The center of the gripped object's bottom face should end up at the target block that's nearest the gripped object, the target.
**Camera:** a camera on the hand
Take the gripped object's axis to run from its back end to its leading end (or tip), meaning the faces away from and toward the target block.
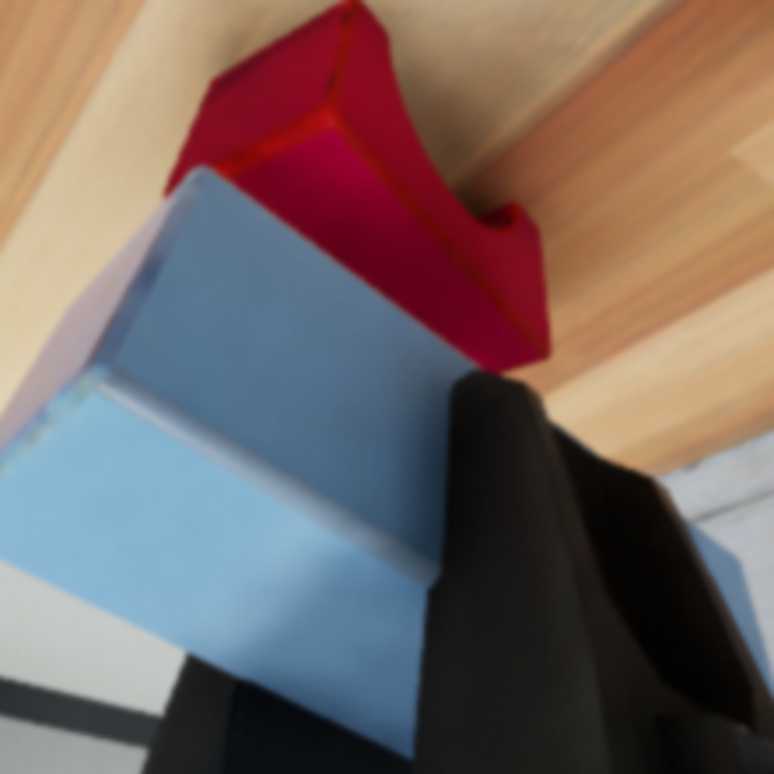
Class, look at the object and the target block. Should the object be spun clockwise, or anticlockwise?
clockwise
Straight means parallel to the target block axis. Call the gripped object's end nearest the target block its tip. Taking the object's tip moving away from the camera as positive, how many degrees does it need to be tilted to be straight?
-10°
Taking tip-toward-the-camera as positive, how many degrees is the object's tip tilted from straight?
-10 degrees
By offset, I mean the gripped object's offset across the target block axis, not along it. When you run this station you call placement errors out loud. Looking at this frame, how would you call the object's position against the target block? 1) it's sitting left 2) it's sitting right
2
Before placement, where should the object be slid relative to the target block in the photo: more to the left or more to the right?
It should be slid more to the left.
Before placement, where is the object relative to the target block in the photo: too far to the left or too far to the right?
It's too far to the right.
